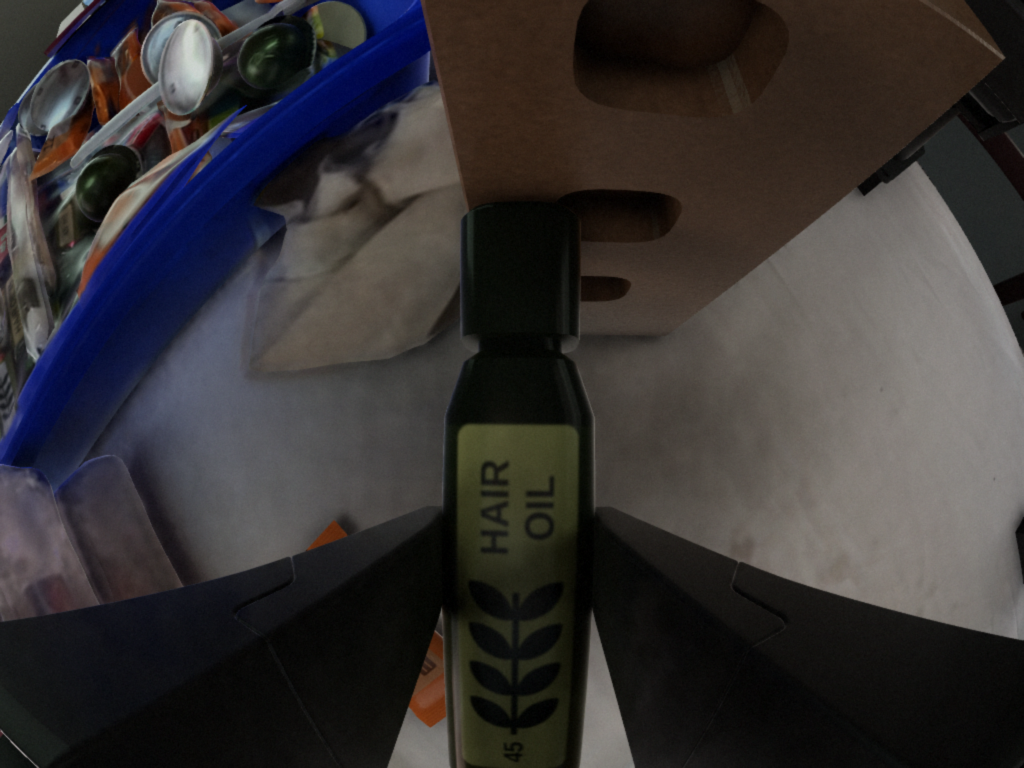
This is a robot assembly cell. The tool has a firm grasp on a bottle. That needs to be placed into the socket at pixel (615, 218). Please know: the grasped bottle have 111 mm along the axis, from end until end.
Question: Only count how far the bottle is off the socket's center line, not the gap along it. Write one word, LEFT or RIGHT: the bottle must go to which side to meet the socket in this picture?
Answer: RIGHT
